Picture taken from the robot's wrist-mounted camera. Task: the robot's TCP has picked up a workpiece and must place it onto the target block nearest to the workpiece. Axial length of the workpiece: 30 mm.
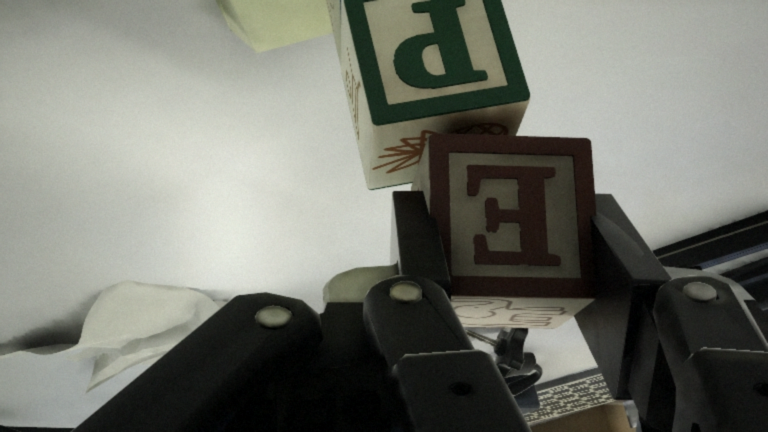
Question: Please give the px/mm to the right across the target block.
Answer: 5.2

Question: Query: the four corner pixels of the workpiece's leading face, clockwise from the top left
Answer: [428, 132], [591, 137], [549, 190], [410, 186]

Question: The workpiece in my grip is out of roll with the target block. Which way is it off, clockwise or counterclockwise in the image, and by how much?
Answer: Clockwise, by 1.5°.

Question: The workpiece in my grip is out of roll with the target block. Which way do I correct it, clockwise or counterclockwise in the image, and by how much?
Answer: Counterclockwise, by 1.5°.

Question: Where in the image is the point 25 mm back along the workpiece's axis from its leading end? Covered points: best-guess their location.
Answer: [499, 290]

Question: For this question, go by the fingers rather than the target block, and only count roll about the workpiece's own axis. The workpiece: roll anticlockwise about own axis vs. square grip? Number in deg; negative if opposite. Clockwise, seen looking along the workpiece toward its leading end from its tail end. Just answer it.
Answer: -2.3

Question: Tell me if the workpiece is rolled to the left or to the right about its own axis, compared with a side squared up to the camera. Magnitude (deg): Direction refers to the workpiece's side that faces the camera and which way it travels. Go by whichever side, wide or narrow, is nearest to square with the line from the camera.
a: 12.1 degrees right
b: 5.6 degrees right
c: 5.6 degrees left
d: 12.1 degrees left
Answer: a

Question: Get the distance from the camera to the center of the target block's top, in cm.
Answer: 17.8 cm

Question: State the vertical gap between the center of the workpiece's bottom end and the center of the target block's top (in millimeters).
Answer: 4.8 mm

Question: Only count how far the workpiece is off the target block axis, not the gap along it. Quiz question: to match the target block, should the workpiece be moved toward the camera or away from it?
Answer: Toward it

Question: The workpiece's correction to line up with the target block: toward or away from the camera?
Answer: Toward

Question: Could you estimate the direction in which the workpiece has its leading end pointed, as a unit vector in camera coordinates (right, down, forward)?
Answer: [0.00, -0.96, 0.30]

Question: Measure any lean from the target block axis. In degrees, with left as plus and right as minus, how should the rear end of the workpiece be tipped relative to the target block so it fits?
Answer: -12.6°

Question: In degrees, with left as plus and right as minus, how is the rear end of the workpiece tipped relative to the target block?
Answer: +12.6°

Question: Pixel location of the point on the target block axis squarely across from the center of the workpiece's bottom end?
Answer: [450, 170]

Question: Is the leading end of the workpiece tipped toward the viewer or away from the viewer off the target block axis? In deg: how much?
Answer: toward, 1.9 degrees

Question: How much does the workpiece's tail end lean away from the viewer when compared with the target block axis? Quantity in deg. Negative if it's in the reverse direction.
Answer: 1.9

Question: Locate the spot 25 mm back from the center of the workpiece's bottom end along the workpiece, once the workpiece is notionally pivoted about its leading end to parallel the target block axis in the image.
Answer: [528, 284]
